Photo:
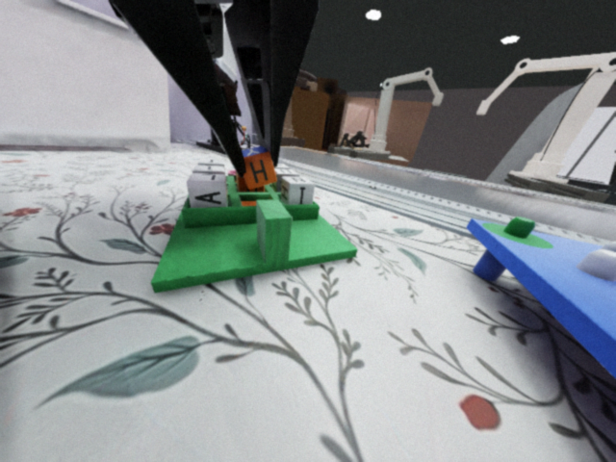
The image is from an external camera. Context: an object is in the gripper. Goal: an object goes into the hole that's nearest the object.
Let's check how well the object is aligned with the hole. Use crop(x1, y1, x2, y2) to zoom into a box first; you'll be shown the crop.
crop(210, 130, 310, 230)
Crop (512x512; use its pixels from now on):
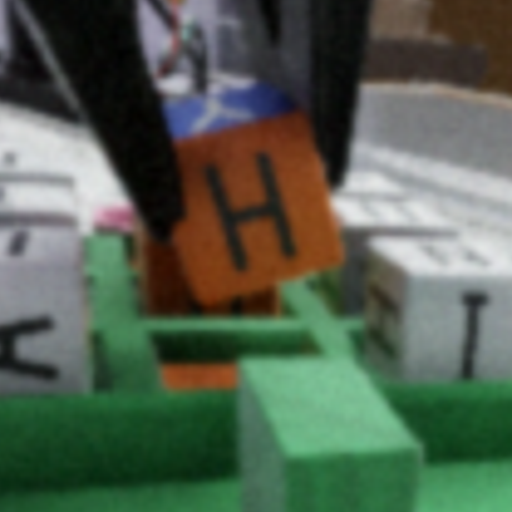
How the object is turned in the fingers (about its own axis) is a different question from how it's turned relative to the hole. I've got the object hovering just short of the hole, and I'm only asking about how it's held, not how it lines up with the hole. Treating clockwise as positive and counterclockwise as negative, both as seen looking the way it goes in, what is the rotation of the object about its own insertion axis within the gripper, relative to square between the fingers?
8°
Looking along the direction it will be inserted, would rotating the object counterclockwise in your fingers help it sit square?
Yes
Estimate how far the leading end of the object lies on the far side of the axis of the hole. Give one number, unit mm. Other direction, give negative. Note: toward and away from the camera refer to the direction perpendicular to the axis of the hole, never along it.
+3.5
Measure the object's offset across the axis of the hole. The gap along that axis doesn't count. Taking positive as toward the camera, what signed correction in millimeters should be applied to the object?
+3.5 mm
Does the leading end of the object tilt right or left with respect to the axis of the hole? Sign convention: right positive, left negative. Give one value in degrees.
+16
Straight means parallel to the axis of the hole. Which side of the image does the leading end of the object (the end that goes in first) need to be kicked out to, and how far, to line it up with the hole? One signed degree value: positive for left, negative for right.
16°
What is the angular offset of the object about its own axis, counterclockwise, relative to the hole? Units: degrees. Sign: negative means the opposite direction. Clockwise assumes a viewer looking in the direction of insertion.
-2
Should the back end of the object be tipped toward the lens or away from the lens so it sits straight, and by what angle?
Away from the lens, 8°
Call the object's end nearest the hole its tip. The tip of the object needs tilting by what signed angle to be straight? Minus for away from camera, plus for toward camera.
+8°
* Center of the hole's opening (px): (242, 356)
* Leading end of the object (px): (262, 260)
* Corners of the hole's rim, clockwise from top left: (146, 330), (306, 329), (345, 383), (162, 389)
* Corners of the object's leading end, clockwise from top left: (183, 254), (317, 219), (348, 267), (198, 309)
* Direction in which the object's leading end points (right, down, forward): [0.13, 0.76, 0.63]
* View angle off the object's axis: 69 degrees
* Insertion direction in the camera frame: [-0.12, 0.88, 0.47]
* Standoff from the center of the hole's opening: 12.7 mm
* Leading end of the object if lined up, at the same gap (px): (241, 266)
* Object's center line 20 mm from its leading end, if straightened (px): (261, 104)
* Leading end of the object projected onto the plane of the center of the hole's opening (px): (262, 348)
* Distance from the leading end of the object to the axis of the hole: 4.5 mm
